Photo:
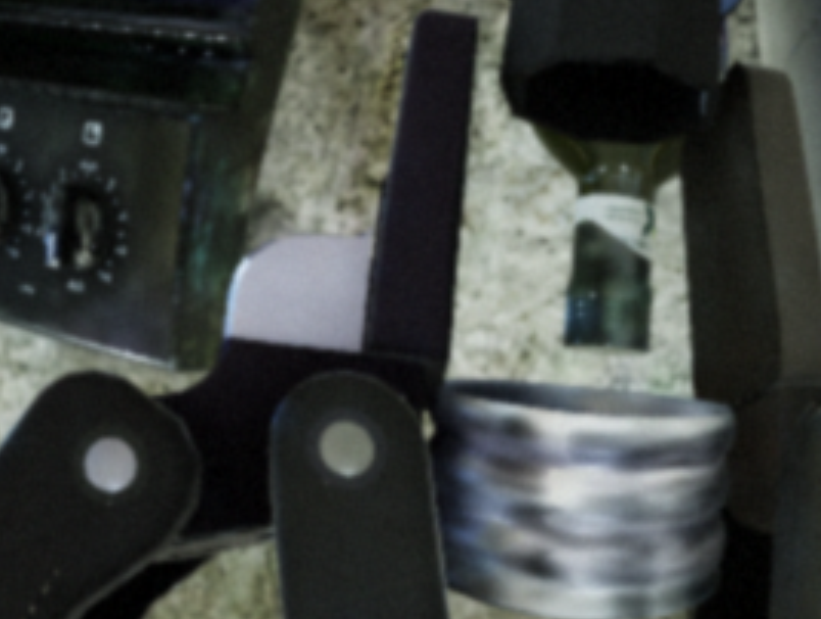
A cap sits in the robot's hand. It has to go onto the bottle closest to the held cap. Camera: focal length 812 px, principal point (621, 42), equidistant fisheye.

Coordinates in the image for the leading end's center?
(583, 397)
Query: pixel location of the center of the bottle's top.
(610, 104)
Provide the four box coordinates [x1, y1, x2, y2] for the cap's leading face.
[431, 377, 736, 418]
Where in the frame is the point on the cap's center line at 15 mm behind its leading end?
(570, 542)
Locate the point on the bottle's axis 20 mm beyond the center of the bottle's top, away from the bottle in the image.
(595, 291)
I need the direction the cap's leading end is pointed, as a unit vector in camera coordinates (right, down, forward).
[0.09, -0.94, 0.34]
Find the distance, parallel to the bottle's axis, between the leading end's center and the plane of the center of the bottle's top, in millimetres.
30.5 mm
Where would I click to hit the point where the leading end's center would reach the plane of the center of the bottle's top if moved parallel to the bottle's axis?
(607, 111)
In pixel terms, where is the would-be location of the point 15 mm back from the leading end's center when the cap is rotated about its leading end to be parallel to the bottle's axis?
(571, 547)
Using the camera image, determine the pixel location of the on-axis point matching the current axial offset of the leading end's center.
(587, 397)
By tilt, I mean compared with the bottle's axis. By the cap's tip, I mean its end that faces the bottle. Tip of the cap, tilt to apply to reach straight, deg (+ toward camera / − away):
-8°
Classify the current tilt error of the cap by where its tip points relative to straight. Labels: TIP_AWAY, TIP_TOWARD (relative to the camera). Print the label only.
TIP_TOWARD
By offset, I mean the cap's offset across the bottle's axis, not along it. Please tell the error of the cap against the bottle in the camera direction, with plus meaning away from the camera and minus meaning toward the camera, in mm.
+1.9 mm
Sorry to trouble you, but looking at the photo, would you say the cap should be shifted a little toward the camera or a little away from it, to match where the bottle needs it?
toward
